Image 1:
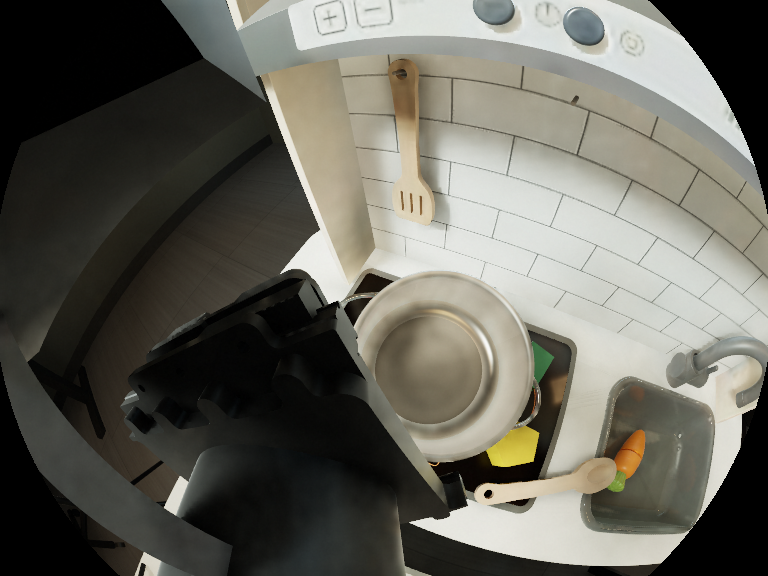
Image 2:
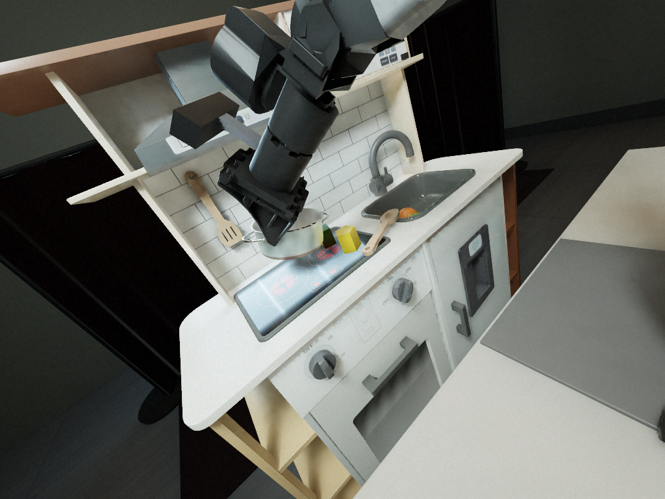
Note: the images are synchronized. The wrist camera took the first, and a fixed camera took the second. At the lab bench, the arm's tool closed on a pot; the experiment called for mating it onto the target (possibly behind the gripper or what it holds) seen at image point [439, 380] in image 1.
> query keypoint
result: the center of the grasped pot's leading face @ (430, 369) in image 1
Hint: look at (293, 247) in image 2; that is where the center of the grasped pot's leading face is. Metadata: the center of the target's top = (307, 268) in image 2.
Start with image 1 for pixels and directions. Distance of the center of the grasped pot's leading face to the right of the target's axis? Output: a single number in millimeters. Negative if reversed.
-11.2
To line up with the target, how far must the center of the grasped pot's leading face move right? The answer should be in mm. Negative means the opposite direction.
11.2
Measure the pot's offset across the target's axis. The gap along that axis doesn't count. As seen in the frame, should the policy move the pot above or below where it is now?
Above
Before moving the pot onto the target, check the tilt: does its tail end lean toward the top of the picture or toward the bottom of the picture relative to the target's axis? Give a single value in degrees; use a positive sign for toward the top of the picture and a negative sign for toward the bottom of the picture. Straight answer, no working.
-13
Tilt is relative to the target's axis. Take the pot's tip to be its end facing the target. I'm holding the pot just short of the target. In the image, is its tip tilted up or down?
Up
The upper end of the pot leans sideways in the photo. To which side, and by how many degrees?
Right, 9°
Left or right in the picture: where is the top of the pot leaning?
Right
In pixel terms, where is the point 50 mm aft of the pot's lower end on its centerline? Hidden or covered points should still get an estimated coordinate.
(447, 362)
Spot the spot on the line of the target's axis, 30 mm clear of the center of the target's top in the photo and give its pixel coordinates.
(441, 371)
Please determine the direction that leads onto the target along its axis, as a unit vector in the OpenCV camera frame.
[0.12, 0.56, 0.82]
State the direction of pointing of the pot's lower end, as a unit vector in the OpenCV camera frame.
[-0.04, 0.37, 0.93]
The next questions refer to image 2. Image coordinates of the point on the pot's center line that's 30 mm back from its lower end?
(289, 231)
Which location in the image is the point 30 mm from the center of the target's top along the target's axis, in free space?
(300, 255)
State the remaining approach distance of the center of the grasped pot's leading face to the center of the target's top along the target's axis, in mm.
57.1 mm
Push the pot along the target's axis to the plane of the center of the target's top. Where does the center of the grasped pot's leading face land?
(306, 271)
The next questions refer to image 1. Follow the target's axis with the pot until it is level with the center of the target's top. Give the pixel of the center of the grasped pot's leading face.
(428, 386)
